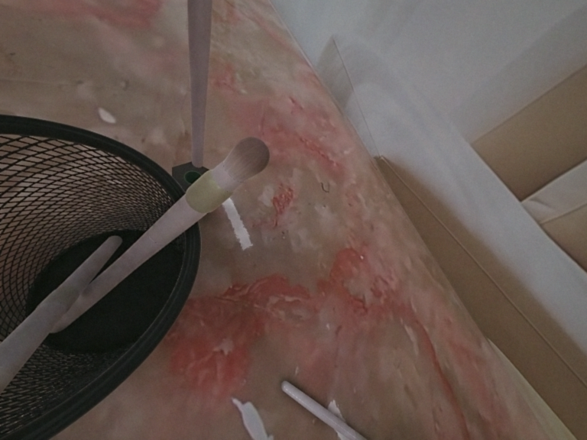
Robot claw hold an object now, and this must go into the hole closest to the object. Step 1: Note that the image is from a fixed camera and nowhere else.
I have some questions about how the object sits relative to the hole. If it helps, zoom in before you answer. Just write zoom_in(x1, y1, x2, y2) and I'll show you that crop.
zoom_in(160, 120, 260, 220)
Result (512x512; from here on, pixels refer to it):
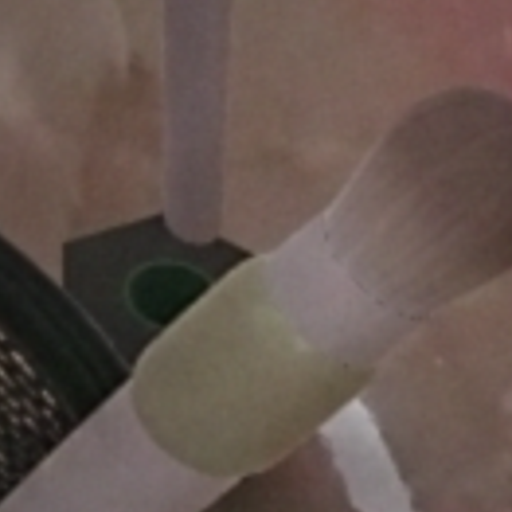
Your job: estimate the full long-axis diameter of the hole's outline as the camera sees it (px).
88 px
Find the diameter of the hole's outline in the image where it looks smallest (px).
63 px
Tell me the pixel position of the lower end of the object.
[194, 232]
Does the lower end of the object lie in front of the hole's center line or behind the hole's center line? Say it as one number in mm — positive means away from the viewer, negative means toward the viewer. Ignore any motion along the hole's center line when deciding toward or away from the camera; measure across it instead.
-3
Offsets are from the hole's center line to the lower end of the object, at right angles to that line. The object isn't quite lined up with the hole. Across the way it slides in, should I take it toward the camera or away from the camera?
away
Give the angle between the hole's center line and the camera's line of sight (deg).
34°
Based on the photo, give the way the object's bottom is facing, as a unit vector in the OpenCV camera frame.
[-0.45, 0.37, 0.81]
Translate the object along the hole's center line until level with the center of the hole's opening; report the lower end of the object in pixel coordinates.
[191, 319]
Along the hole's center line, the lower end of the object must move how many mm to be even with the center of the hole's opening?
19 mm
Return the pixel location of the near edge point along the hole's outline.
[172, 328]
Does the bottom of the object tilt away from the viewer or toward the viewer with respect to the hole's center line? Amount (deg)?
0°
